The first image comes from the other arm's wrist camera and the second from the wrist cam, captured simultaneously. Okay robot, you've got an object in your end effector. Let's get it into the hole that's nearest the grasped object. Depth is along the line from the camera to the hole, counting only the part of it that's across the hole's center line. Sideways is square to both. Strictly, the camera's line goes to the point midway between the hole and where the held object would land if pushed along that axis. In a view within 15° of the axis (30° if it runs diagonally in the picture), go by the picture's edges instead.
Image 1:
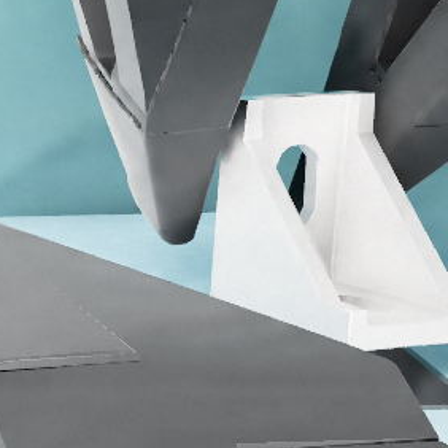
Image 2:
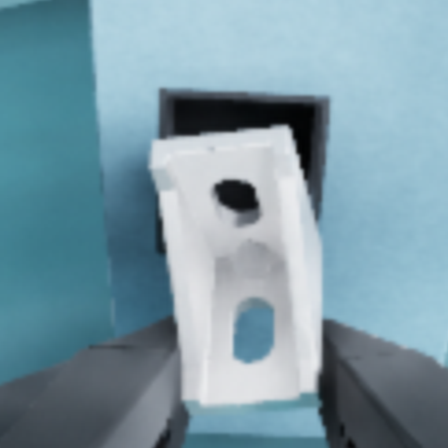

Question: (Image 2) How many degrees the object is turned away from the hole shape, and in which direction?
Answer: 13.2° counterclockwise
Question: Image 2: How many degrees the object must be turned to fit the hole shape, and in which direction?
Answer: 13.2° clockwise
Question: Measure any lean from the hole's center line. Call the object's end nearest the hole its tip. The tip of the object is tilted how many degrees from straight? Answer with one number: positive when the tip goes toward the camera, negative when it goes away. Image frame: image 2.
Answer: +7.6°
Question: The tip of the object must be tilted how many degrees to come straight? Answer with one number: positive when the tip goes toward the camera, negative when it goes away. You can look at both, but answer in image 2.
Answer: -7.6°
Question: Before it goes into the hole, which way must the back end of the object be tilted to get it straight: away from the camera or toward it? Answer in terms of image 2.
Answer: The back end must be tilted 7.6° toward the camera.
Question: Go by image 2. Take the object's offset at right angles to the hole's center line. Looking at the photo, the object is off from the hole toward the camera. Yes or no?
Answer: Yes
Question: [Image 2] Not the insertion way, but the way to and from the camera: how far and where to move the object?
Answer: 2.6 mm farther from the camera
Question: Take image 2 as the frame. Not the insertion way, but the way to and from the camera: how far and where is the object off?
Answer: 2.6 mm too close to the camera
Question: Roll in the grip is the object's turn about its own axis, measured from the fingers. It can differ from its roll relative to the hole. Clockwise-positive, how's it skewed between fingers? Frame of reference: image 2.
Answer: -10.7°
